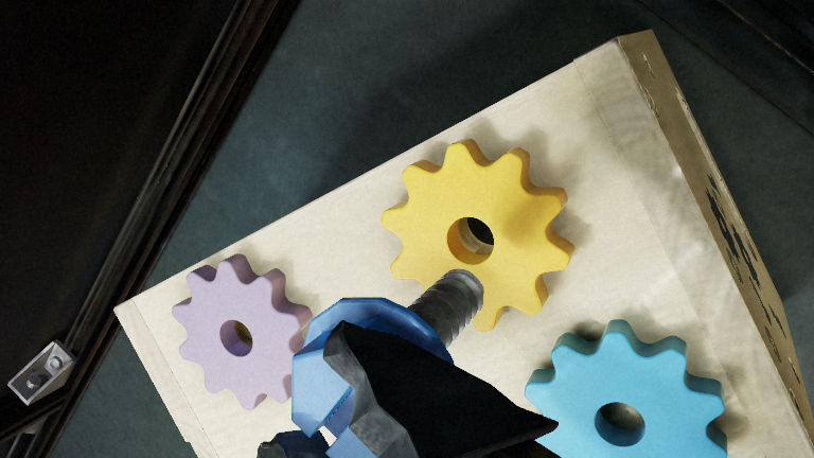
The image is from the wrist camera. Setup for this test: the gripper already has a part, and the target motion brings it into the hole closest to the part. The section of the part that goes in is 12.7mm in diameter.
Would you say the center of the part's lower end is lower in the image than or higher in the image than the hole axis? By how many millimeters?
7 mm lower
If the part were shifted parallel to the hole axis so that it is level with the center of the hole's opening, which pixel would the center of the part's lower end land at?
[484, 265]
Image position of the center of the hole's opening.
[470, 240]
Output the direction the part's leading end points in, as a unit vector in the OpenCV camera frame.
[0.43, -0.29, 0.86]
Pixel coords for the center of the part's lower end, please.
[463, 287]
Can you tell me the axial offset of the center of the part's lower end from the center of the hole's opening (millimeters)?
18
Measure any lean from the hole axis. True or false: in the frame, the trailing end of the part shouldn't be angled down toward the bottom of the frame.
True
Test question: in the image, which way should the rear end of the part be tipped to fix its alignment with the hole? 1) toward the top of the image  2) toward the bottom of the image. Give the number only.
1
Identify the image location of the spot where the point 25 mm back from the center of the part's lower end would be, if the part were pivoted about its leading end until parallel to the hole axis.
[428, 325]
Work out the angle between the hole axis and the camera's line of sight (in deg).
24
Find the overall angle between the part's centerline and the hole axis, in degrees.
3
